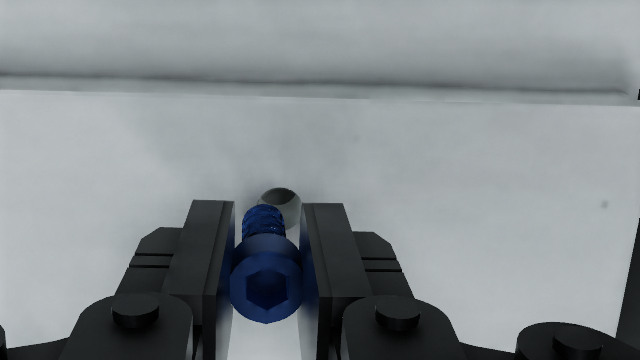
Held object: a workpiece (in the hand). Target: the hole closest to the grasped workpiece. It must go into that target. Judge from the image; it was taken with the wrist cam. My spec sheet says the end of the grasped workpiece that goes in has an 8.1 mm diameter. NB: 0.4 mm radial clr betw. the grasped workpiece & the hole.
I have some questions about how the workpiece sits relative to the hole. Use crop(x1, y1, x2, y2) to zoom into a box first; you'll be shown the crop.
crop(210, 160, 340, 290)
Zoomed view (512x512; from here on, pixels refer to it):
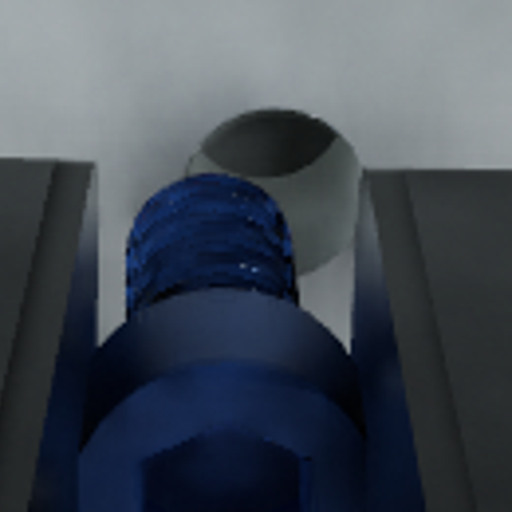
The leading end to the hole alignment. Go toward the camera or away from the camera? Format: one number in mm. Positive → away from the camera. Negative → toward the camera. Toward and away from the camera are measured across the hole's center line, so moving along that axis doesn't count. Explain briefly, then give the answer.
Leading end at (209, 246), hole at (274, 195)
Gap along the axis ≈ 2.3 mm
Pushed straight in, it lands at (208, 229)
Its miss has a component of 28.1 px away from the camera
Scale that way ≈ 18.57 px/mm
Offset = 28.1 / 18.57 = 1.5 mm
Final answer: -1.5
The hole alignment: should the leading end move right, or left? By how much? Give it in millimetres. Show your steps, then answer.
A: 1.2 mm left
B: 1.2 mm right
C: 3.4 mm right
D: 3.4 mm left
Leading end at (209, 246), hole at (274, 195)
Gap along the axis ≈ 2.3 mm
Pushed straight in, it lands at (208, 229)
Its miss has a component of 68.3 px left
Scale that way ≈ 19.99 px/mm
Offset = 68.3 / 19.99 = 3.4 mm
Final answer: C
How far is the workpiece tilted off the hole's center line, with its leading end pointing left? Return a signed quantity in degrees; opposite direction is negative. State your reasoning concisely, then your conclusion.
Leading end at (209, 246)
20 mm back along its center line: (220, 419)
If it were straight, that would be at (217, 422)
The difference has a component of 3.4 px right
At about 23.45 px/mm, that's 3.4 / 23.45 = 0.1 mm
Its rear end leans asin(0.1 / 20) = 0° that way
Final answer: 0
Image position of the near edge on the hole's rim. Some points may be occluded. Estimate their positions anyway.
(268, 110)
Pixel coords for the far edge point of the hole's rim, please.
(280, 279)
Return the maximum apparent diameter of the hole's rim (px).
180 px
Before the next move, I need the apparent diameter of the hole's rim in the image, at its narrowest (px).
167 px
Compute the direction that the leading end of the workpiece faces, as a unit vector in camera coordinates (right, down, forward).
[-0.10, -0.32, 0.94]
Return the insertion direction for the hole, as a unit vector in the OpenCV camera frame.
[-0.09, -0.32, 0.94]
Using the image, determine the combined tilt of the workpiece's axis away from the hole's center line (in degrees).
1 degree
